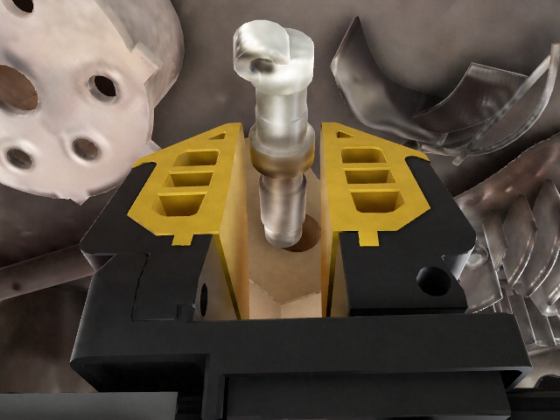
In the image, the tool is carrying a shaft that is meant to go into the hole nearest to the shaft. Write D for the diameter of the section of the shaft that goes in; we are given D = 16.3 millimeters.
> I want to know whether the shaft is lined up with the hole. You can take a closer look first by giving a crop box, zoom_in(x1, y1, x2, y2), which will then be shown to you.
zoom_in(160, 70, 370, 280)
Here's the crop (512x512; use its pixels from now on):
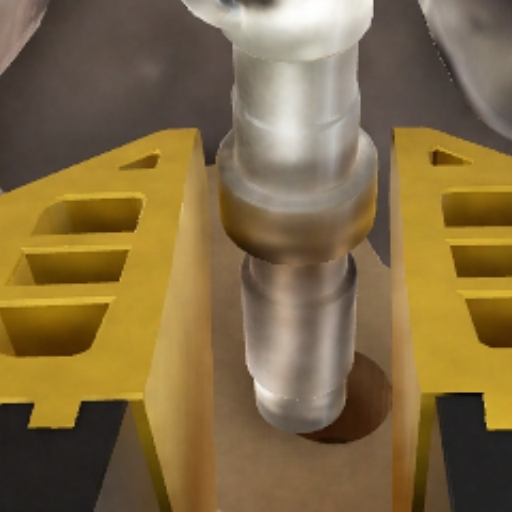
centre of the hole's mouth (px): (332, 394)
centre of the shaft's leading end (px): (300, 398)
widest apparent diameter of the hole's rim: 119 px
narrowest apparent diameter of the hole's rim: 97 px
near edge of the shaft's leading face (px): (300, 435)
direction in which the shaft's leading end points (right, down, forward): [0.01, 0.64, 0.77]
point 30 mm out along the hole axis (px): (334, 266)
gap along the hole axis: 3.0 mm
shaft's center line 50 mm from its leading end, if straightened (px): (295, 158)
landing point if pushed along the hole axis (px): (300, 410)
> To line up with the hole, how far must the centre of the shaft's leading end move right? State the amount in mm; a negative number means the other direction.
5.0
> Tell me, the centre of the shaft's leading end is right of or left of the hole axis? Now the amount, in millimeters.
left, 5.0 mm
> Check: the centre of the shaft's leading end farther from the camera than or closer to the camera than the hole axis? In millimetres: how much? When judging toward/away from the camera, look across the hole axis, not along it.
closer, 3.1 mm
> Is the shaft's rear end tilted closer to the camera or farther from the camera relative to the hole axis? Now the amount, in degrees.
farther, 0.5°
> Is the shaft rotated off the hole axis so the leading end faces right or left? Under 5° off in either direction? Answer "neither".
neither
